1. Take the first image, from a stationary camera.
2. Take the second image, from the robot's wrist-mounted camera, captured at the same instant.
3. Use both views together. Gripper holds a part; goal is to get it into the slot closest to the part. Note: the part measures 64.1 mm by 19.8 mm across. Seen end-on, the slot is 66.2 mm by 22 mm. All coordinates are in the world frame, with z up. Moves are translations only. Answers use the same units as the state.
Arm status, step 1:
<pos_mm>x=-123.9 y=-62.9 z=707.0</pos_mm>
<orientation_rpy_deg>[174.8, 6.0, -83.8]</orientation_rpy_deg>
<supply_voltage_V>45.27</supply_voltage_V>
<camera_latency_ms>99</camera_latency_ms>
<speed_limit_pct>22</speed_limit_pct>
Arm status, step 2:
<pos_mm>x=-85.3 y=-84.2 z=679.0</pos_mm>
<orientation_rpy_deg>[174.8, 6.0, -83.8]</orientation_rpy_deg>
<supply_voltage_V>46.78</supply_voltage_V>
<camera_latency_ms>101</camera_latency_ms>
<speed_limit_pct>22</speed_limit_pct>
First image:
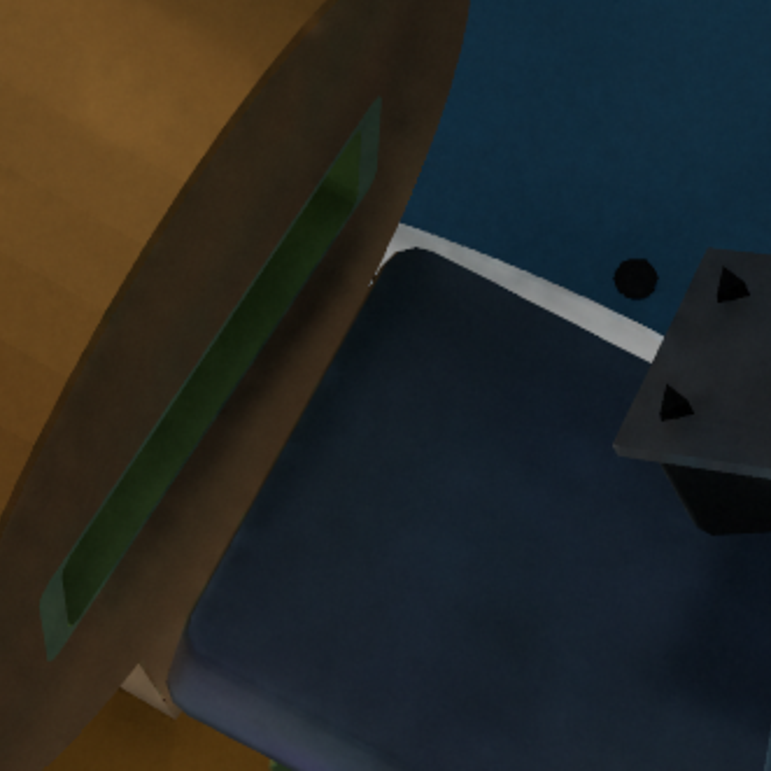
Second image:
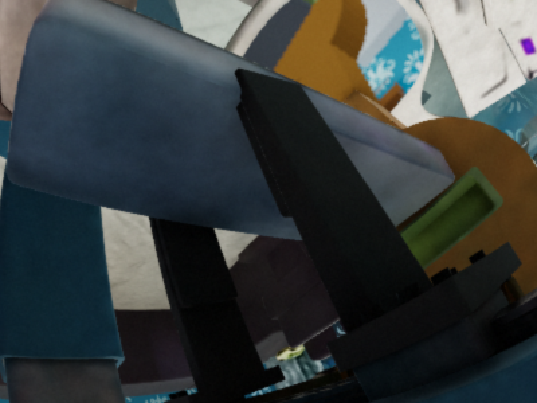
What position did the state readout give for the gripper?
x=-85.3 y=-84.2 z=679.0

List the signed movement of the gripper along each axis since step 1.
x=38.6 y=-21.3 z=-28.0
